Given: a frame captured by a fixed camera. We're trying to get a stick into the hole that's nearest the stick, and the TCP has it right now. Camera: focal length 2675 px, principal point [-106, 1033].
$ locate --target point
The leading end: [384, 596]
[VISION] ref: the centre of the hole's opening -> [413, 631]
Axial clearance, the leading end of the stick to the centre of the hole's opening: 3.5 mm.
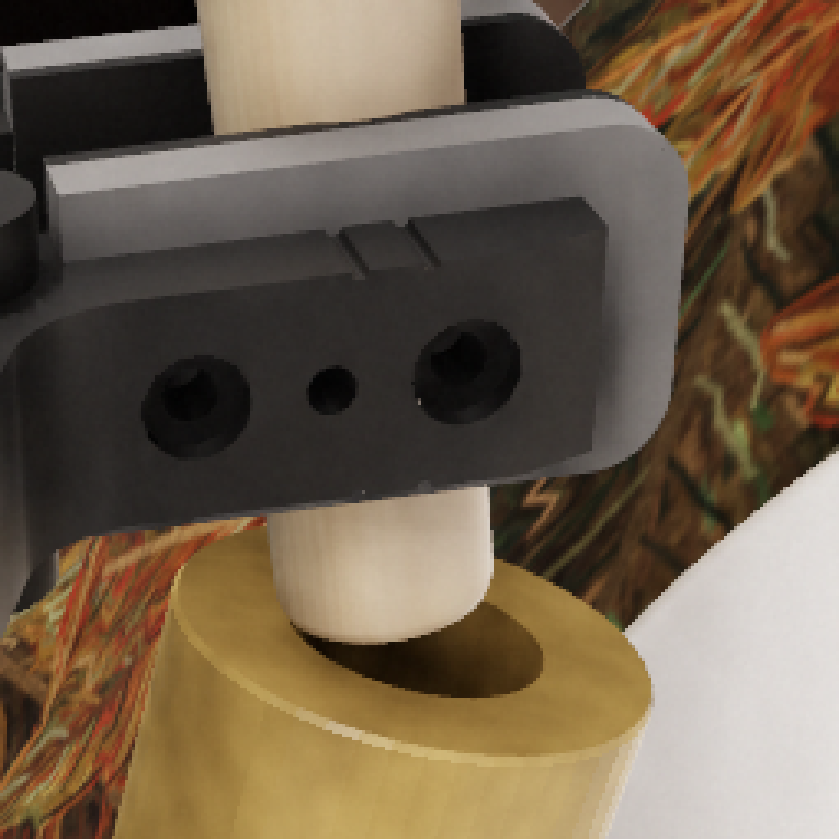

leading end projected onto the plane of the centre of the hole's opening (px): [372, 639]
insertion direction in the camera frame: [-0.15, 0.80, 0.58]
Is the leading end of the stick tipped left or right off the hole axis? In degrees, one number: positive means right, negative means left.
19
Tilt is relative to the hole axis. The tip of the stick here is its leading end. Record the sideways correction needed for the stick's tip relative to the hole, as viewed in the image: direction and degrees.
Left, 19°
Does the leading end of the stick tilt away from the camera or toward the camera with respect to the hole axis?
away
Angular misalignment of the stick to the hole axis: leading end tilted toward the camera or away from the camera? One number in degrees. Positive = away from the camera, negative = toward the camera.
8
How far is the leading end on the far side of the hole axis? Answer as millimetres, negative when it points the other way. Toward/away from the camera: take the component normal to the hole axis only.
-3.1
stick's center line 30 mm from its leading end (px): [345, 186]
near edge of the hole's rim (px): [398, 688]
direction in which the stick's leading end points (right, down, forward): [0.19, 0.77, 0.60]
